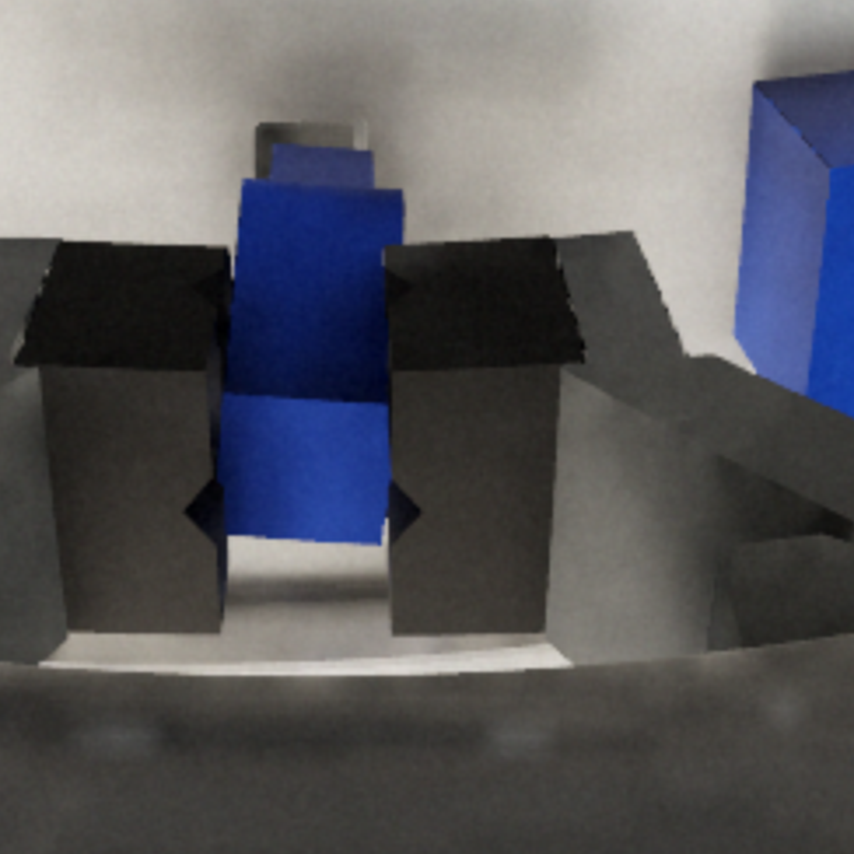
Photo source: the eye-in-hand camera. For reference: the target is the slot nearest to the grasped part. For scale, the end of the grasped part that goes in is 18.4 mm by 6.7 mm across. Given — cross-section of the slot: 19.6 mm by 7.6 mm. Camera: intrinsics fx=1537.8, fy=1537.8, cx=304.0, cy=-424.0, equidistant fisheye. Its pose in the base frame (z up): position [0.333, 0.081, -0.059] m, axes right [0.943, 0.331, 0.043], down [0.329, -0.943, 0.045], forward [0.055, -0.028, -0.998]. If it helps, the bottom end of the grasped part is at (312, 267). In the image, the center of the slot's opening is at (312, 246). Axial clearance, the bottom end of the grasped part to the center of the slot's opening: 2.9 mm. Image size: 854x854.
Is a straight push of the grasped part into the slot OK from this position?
Not yet. Tilt the grasped part's tail end 4° to the right, pivoting on its leading end. Twist it 5° anticlockwise, as seen from its tail end. Then push it straight in.

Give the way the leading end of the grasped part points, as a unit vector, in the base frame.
[0.07, 0.00, -1.00]

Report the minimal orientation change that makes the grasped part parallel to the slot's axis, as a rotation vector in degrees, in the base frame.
[0, 4, 0]

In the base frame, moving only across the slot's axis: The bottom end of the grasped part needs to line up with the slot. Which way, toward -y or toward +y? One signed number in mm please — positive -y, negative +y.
-0.2

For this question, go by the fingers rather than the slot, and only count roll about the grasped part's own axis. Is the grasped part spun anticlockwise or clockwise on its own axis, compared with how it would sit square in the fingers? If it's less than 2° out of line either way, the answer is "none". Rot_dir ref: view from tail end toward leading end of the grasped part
clockwise

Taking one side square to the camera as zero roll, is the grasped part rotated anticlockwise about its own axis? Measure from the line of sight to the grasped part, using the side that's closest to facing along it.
no
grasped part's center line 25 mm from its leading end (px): (304, 470)
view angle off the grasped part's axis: 27°
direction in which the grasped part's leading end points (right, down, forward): [0.02, -0.03, 1.00]
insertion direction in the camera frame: [-0.04, -0.04, 1.00]
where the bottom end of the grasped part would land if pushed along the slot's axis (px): (310, 248)
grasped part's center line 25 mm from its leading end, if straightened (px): (335, 477)
